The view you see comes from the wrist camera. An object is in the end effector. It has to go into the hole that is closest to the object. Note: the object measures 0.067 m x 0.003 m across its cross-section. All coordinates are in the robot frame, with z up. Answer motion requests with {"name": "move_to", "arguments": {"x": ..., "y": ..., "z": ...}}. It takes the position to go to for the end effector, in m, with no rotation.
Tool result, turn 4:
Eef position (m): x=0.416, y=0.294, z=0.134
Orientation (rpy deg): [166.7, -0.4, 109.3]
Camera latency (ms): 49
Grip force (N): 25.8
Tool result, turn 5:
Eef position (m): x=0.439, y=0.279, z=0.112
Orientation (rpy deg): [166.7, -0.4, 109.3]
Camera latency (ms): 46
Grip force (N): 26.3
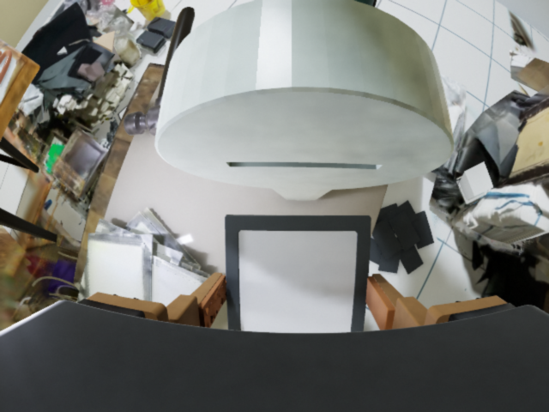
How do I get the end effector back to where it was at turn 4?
{"name": "move_to", "arguments": {"x": 0.416, "y": 0.294, "z": 0.134}}
